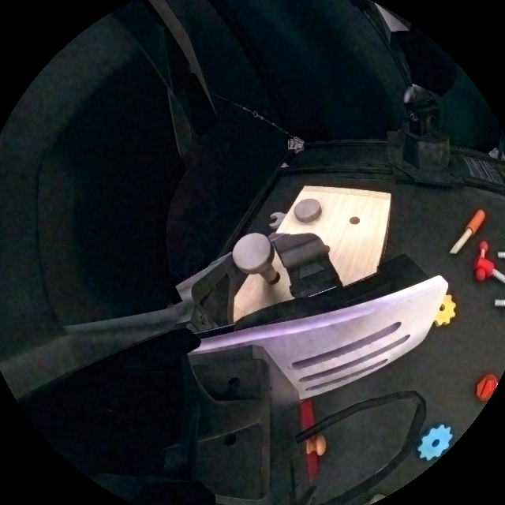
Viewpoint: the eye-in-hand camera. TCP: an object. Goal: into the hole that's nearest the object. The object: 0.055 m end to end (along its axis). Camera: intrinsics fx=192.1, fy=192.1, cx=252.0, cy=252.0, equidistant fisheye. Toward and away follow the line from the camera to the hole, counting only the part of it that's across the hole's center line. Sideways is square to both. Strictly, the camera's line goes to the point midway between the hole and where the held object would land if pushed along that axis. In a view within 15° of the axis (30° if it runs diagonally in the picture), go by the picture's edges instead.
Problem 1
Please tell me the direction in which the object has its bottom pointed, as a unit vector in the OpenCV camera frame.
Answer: [0.35, 0.46, 0.82]
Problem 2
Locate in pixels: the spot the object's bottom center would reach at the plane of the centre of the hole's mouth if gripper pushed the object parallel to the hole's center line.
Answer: (271,276)
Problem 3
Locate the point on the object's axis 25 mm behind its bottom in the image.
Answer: (262,265)
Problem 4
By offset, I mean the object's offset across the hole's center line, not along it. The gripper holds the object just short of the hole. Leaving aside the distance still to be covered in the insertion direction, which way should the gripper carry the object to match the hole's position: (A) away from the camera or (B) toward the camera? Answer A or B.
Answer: B
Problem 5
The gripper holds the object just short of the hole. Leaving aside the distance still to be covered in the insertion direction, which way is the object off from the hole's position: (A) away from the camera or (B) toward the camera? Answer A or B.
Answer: A
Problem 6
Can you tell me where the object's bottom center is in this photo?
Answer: (270,274)
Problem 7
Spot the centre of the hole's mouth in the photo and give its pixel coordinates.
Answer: (272,277)
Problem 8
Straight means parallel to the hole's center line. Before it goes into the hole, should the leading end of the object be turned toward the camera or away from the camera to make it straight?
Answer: toward
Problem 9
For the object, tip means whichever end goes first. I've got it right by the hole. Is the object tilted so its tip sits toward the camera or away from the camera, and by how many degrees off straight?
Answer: Tip away from the camera, 11°
